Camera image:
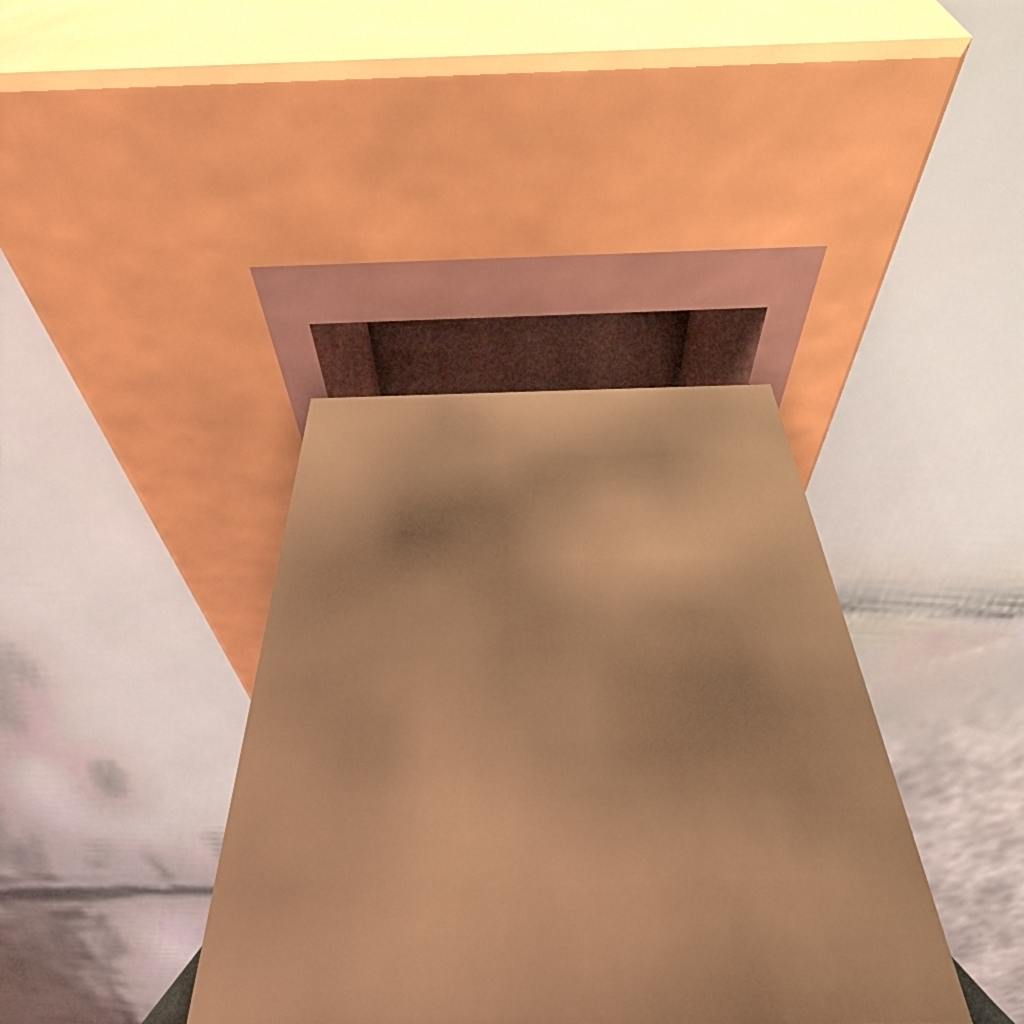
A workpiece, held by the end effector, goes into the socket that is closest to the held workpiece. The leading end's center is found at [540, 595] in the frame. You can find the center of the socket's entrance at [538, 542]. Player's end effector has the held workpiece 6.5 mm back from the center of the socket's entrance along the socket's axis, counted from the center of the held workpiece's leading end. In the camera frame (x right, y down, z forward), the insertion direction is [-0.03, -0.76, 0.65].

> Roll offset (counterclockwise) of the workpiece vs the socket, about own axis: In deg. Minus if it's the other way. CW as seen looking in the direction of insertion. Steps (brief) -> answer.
Across its leading end, its midline runs from [369, 600] to [711, 590]
Matched to the socket, that would run from [369, 600] to [711, 590]
So it's rolled about 0°
=> 0

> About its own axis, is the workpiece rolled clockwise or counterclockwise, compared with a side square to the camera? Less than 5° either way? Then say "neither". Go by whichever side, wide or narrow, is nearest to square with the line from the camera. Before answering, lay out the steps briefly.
Across its leading end, its midline runs from [369, 600] to [711, 590]
Square to the camera, that would run from [370, 602] to [712, 588]
So it's rolled about 1° clockwise
=> neither

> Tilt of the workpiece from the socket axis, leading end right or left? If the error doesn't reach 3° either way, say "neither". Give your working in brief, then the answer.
Leading end at [540, 595]
50 mm back along its center line: [557, 983]
If it were straight, that would be at [563, 981]
The difference has a component of 5.8 px left
At about 9.31 px/mm, that's 5.8 / 9.31 = 0.6 mm
Its back end leans asin(0.6 / 50) = 1° that way, so its leading end points right
=> neither

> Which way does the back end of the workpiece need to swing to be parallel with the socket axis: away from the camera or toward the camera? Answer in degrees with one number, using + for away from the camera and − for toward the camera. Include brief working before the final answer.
If it were straight, the workpiece would be seen about 55° from end-on
It's seen about 56° from end-on
Its back end leans 56 - 55 = 1° away from the camera, so its leading end points toward the camera
=> -1

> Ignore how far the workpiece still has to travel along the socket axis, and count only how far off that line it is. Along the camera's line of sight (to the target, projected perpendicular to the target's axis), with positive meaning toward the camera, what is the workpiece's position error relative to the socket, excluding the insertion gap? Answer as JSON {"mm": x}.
{"mm": -4.3}

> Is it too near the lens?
No
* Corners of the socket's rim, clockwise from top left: [309, 324], [767, 307], [675, 673], [401, 683]
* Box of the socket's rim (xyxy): [309, 307, 767, 683]
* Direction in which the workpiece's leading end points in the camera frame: [-0.02, -0.77, 0.63]
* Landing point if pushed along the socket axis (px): [538, 560]
